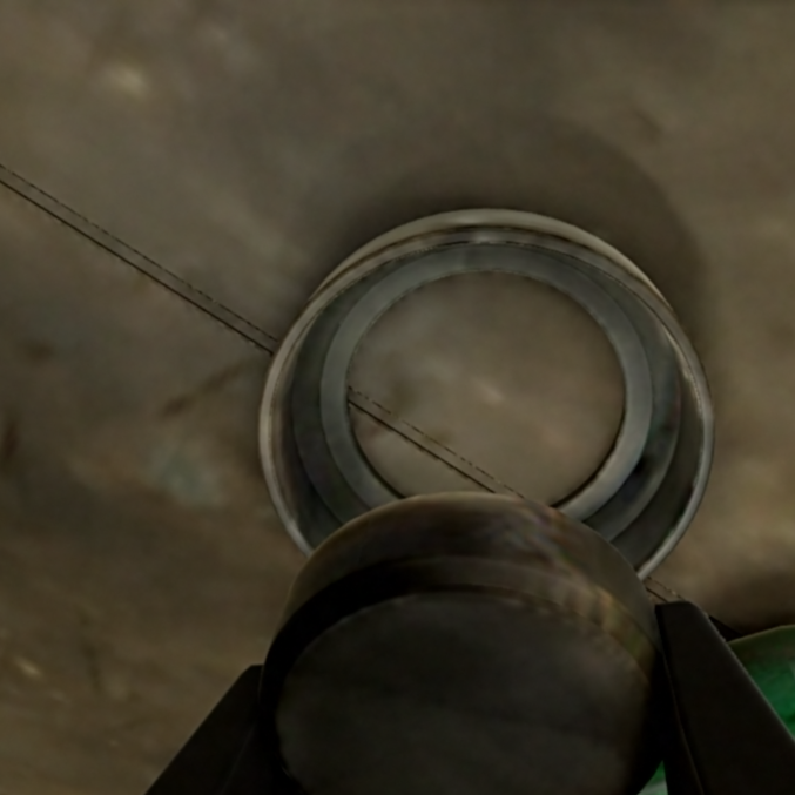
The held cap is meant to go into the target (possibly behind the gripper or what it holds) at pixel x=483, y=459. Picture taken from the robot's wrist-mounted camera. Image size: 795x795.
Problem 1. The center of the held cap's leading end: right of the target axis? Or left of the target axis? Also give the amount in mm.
Left, 1.0 mm
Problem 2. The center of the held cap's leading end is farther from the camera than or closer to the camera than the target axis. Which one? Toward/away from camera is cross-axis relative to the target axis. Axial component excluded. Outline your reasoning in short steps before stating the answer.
Leading end at (468, 647), target at (483, 459)
Gap along the axis ≈ 54.9 mm
Pushed straight in, it lands at (478, 381)
Its miss has a component of 77.4 px closer to the camera
Scale that way ≈ 6.75 px/mm
Offset = 77.4 / 6.75 = 11.5 mm
=> Closer
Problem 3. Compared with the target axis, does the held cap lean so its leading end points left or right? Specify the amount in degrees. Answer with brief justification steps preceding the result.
Leading end at (468, 647)
10 mm back along its center line: (463, 732)
If it were straight, that would be at (465, 730)
The difference has a component of 1.7 px left
At about 13.09 px/mm, that's 1.7 / 13.09 = 0.1 mm
Its rear end leans asin(0.1 / 10) = 1° that way, so its leading end points right
=> Right, 1 deg
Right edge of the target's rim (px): (699, 465)
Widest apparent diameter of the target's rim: 431 px
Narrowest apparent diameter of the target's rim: 382 px
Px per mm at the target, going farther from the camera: 6.4
